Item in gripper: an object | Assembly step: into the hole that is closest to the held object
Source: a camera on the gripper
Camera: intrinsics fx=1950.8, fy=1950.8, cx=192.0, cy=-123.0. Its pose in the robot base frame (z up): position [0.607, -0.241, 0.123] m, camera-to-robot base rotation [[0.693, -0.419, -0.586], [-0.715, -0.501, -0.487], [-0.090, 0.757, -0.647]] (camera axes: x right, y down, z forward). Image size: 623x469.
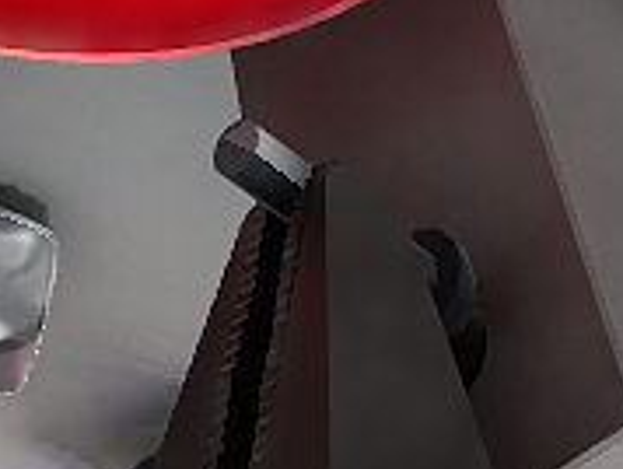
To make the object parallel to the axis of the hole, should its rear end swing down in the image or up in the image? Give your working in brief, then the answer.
Leading end at (451,305)
20 mm back along its center line: (251,157)
If it were straight, that would be at (238,176)
The difference has a component of 22.6 px up in the image
At about 16.42 px/mm, that's 22.6 / 16.42 = 1.4 mm
Its rear end leans asin(1.4 / 20) = 4° that way, so its leading end points down in the image
So: down
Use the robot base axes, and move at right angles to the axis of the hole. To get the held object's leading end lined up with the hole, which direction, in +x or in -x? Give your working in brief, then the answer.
Move down in the image ≈ 3.1 mm, along [-0.63, 0.00, 0.78]
Move away from the camera ≈ 0.2 mm, along [-0.78, 0.00, -0.63]
x: 3.1 × -0.63 + 0.2 × -0.78 = -2.1 mm
So: -x
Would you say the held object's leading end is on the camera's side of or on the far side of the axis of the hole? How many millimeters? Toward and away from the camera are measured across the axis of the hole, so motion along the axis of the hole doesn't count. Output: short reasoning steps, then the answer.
Leading end at (451,305), hole at (440,353)
Gap along the axis ≈ 1.4 mm
Pushed straight in, it lands at (464,313)
Its miss has a component of 1.8 px towards the camera
Scale that way ≈ 10.42 px/mm
Offset = 1.8 / 10.42 = 0.2 mm
So: 0.2 mm to the camera's side
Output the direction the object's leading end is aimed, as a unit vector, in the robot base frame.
[-0.05, -1.00, 0.05]
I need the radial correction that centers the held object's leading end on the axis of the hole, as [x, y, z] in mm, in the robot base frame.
[-2.1, 0.0, 2.3]
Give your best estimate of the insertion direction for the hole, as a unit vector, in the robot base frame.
[0.00, -1.00, 0.00]
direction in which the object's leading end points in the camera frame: [0.68, 0.56, 0.48]
